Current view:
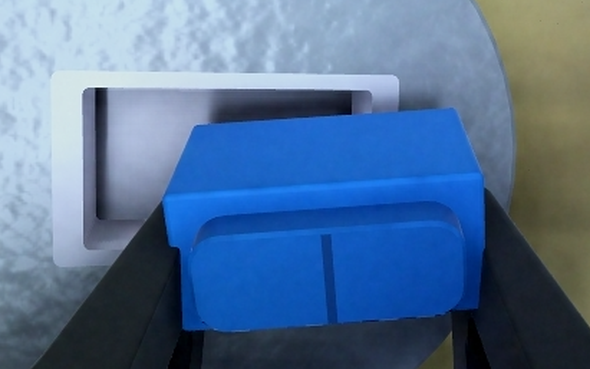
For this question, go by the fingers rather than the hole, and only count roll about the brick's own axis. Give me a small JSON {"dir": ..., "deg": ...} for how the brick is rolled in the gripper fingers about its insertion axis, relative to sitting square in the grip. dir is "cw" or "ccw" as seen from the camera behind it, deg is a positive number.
{"dir": "ccw", "deg": 5}
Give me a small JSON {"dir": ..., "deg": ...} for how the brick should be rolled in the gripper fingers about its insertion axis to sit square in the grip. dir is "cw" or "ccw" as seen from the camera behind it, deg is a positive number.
{"dir": "cw", "deg": 5}
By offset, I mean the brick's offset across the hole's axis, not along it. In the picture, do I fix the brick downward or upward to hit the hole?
Fix it downward in the picture.
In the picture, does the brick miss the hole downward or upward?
It misses upward in the picture.
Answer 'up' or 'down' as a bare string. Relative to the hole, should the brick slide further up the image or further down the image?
down
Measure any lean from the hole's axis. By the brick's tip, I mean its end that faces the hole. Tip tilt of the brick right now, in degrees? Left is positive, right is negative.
-9°
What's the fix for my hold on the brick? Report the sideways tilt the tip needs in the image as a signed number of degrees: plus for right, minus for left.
-9°
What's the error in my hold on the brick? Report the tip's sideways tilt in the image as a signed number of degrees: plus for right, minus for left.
9°
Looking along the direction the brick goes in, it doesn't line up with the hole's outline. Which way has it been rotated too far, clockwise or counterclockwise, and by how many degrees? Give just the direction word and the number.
counterclockwise 7
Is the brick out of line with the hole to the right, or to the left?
right
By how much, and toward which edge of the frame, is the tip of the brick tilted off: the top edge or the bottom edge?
12° toward the top edge
